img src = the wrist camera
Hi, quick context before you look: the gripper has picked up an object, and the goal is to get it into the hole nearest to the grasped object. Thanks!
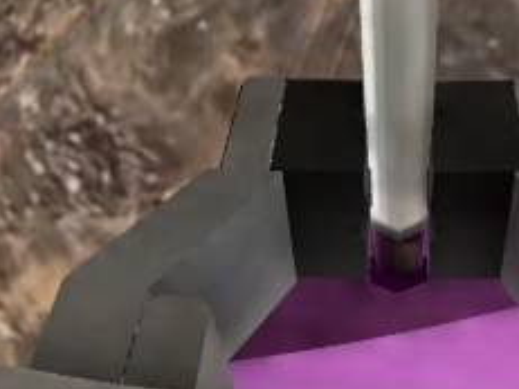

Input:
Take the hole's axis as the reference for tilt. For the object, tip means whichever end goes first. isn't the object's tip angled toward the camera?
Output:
no

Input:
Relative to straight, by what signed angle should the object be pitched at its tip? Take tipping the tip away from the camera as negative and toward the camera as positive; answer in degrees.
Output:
+17°
